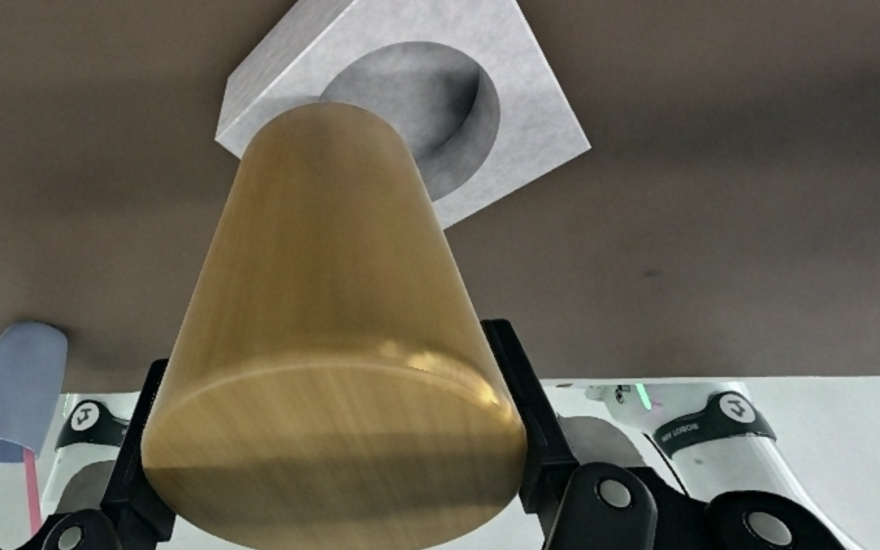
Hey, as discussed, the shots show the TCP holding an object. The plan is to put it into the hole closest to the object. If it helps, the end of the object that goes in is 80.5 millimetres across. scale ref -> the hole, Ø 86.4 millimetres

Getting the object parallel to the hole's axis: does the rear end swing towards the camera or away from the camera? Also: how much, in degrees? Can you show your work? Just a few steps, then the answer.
If it were straight, the object would be seen about 41° from end-on
It's seen about 27° from end-on
Its rear end leans 41 - 27 = 14° towards the camera, so its leading end points away from the camera
=> away, 14 degrees
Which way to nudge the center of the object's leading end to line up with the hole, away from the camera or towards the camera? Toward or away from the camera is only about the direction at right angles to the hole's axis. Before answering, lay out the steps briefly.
Leading end at [326, 194], hole at [401, 140]
Gap along the axis ≈ 21.6 mm
Pushed straight in, it lands at [325, 164]
Its miss has a component of 9.8 px away from the camera
Scale that way ≈ 1.79 px/mm
Offset = 9.8 / 1.79 = 5.5 mm
=> towards
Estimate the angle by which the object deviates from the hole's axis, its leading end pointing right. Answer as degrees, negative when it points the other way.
-1
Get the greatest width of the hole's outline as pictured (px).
199 px
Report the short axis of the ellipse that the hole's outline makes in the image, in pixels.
162 px
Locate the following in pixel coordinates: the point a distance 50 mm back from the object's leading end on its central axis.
[328, 259]
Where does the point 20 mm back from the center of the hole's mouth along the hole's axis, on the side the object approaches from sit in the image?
[407, 168]
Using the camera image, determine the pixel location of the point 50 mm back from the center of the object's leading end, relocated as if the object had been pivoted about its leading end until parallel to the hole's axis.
[330, 282]
